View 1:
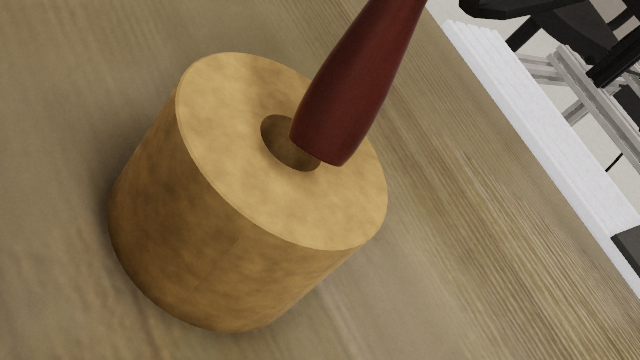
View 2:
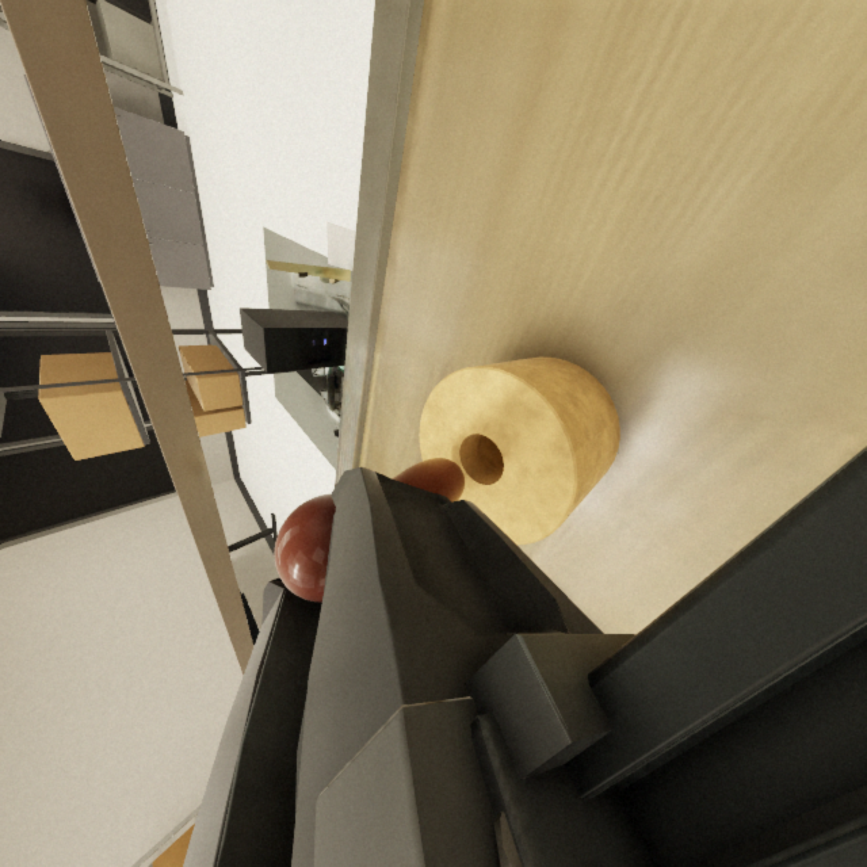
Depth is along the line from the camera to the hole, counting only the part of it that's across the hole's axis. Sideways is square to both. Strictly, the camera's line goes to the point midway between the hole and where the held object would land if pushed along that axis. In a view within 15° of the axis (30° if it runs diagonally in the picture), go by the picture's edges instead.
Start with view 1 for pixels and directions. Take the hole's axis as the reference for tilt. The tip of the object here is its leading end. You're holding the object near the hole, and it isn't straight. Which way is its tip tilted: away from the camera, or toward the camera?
toward
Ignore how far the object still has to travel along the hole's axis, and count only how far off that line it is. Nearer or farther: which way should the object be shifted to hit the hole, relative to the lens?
Farther
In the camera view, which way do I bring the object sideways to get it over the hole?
To the left
